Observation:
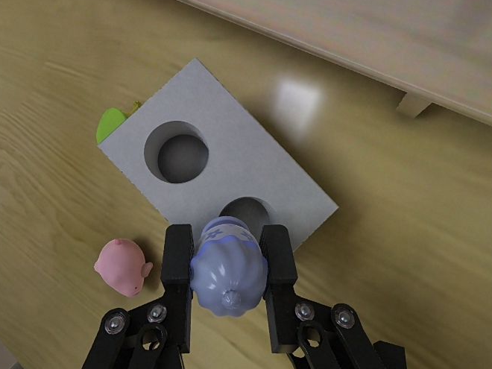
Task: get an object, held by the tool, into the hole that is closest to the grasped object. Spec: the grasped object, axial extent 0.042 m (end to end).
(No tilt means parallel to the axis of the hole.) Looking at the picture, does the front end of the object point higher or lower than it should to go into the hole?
higher

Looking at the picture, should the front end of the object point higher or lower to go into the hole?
lower

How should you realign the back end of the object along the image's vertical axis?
Tilt it up

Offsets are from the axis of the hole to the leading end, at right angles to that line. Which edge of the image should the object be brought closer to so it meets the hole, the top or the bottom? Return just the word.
top

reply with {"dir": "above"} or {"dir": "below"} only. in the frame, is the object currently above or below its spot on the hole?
{"dir": "below"}

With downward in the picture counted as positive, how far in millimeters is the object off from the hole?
+3.8 mm

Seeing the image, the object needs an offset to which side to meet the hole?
The right

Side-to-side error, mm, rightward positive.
-9.4 mm
